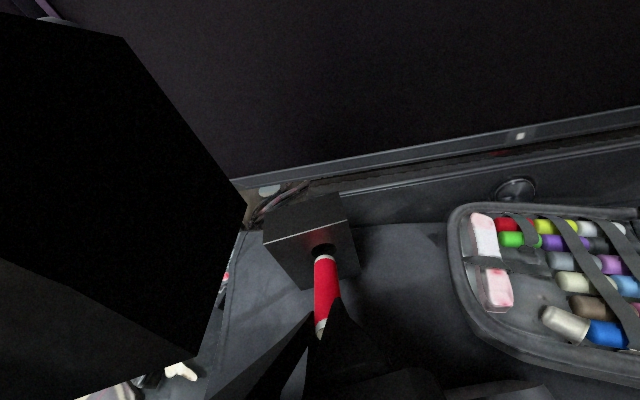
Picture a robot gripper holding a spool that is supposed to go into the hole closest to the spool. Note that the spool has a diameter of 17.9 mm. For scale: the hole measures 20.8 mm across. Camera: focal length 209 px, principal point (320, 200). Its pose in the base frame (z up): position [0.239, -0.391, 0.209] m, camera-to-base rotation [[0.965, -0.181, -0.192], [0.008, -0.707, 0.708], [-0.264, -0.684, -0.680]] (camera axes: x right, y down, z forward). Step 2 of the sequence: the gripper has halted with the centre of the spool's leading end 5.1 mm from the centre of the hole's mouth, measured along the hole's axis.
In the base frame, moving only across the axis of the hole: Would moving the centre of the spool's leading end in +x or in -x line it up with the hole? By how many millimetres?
+x, 2.2 mm
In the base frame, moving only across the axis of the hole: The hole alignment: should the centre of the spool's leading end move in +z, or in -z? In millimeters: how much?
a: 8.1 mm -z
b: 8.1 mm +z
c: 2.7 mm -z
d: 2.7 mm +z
b
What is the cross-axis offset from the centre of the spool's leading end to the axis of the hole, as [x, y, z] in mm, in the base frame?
[2.2, 0.3, 8.1]
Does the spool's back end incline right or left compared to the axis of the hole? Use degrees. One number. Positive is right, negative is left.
-4
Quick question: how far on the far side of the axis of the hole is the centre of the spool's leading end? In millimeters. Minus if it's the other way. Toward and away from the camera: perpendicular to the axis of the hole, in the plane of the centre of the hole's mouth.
+8.3
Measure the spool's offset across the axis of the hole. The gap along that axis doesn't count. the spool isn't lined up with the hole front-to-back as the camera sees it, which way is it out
back, away from the camera
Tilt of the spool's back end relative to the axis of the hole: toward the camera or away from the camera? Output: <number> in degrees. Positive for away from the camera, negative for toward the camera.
-17
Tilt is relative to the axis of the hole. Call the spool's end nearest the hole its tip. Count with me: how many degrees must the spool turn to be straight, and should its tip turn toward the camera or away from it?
17 degrees, toward the camera.
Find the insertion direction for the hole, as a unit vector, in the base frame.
[-0.16, 0.99, 0.00]
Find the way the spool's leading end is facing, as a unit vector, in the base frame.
[-0.12, 0.95, -0.29]
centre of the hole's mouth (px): (324, 251)
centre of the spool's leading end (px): (324, 262)
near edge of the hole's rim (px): (322, 243)
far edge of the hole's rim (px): (325, 258)
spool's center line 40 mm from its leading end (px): (328, 306)
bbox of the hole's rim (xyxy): [311, 243, 336, 258]
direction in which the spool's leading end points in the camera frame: [-0.03, -0.45, 0.89]
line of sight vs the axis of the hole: 57 deg
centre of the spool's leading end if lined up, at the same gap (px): (325, 256)
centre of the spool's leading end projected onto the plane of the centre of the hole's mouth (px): (323, 256)
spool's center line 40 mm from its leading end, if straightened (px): (334, 314)
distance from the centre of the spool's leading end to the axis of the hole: 8.4 mm
